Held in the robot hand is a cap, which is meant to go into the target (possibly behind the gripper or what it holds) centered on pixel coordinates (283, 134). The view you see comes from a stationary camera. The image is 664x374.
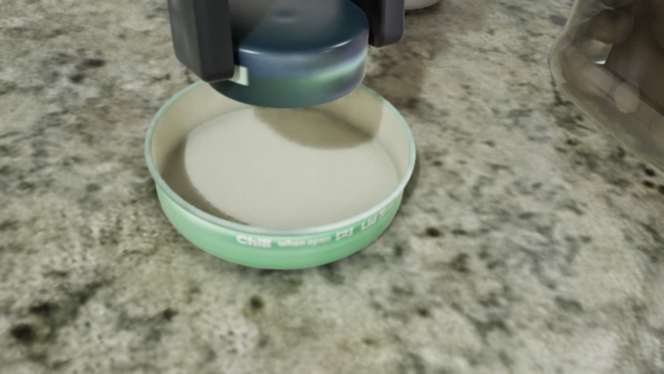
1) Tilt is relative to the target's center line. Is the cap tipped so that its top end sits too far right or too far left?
left

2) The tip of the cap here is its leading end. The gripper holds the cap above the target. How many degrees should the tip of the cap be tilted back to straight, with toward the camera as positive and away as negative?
-4°

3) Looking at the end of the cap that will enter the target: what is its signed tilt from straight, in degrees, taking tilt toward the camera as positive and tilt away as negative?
4°
